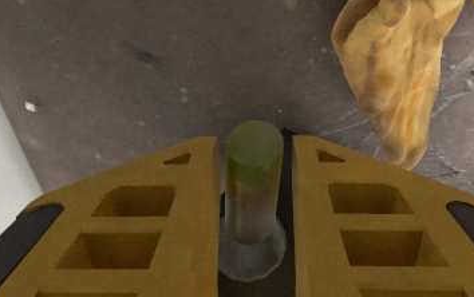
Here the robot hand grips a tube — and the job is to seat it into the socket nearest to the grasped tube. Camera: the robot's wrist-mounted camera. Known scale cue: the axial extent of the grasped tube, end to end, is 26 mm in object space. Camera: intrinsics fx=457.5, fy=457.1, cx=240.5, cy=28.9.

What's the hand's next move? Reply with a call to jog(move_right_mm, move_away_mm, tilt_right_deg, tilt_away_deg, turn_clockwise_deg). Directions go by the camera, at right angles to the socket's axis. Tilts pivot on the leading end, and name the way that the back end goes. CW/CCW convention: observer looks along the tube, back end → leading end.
jog(-0.2, -3.3, 0, 0, 0)
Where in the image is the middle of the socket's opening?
(248, 240)
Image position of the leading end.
(249, 220)
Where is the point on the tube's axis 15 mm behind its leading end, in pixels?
(251, 179)
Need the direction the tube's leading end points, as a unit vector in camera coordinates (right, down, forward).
[-0.02, 0.82, 0.58]
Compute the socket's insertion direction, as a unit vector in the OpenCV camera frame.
[-0.01, 0.82, 0.58]
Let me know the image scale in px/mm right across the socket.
4.4
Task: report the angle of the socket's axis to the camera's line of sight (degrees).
30
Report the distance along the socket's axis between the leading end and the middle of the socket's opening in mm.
3 mm
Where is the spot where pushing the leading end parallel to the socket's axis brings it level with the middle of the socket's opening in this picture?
(249, 227)
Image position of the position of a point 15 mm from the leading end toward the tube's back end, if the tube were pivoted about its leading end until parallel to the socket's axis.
(251, 179)
